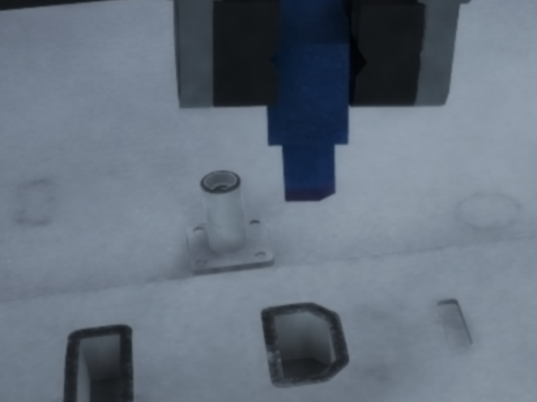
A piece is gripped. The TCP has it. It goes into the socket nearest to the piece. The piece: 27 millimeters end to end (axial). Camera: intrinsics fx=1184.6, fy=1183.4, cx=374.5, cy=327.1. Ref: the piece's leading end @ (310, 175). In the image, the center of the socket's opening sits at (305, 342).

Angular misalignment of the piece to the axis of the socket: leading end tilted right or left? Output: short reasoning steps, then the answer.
Leading end at (310, 175)
20 mm back along its center line: (305, 62)
If it were straight, that would be at (302, 64)
The difference has a component of 3.4 px right
At about 6.44 px/mm, that's 3.4 / 6.44 = 0.5 mm
Its top leans asin(0.5 / 20) = 1° that way, so its leading end points left
Answer: left
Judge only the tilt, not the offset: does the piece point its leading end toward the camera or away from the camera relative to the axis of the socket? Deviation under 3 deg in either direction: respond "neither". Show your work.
If it were straight, the piece would be seen about 59° from end-on
It's seen about 61° from end-on
Its top leans 61 - 59 = 2° away from the camera, so its leading end points toward the camera
Answer: neither
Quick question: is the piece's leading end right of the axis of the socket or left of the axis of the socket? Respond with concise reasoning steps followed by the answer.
Leading end at (310, 175), socket at (305, 342)
Gap along the axis ≈ 33.6 mm
Pushed straight in, it lands at (322, 332)
Its miss has a component of 18.6 px right
Scale that way ≈ 5.49 px/mm
Offset = 18.6 / 5.49 = 3.4 mm
Answer: right
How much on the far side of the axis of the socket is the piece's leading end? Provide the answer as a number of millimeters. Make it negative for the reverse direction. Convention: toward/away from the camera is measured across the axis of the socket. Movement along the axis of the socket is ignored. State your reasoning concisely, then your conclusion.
Leading end at (310, 175), socket at (305, 342)
Gap along the axis ≈ 33.6 mm
Pushed straight in, it lands at (322, 332)
Its miss has a component of 8.3 px away from the camera
Scale that way ≈ 3.45 px/mm
Offset = 8.3 / 3.45 = 2.4 mm
Answer: 2.4
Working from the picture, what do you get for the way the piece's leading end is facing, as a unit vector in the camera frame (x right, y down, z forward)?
[0.01, 0.80, 0.60]
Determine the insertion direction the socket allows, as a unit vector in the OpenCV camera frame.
[0.03, 0.78, 0.63]
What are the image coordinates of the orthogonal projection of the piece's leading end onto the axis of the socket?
(290, 184)
